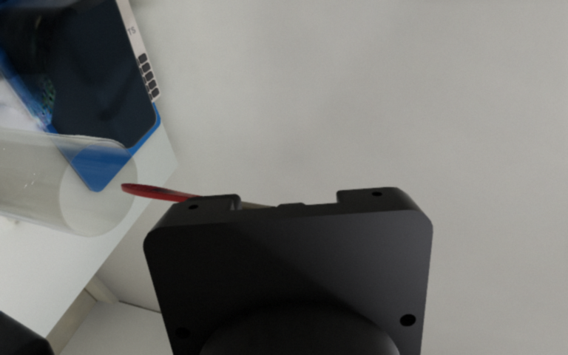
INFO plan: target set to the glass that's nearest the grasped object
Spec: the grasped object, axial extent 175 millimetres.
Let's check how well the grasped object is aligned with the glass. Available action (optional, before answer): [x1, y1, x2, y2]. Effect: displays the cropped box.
[0, 60, 220, 280]
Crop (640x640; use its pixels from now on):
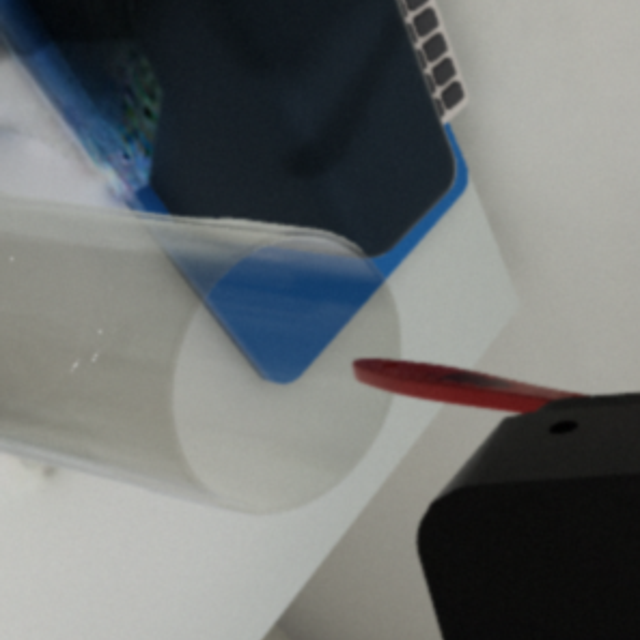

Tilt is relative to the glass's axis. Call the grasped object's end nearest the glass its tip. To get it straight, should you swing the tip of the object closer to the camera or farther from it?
closer

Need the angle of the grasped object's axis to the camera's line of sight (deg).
36

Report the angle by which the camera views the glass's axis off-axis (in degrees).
48

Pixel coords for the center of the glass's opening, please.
(302, 373)

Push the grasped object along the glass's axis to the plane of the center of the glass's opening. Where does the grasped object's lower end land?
(271, 352)

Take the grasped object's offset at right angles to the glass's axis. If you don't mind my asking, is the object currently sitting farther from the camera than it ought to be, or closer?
closer

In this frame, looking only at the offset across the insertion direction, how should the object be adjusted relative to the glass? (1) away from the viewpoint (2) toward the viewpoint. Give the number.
1

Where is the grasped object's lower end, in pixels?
(356, 368)

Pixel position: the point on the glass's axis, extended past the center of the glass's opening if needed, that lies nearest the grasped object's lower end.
(384, 388)
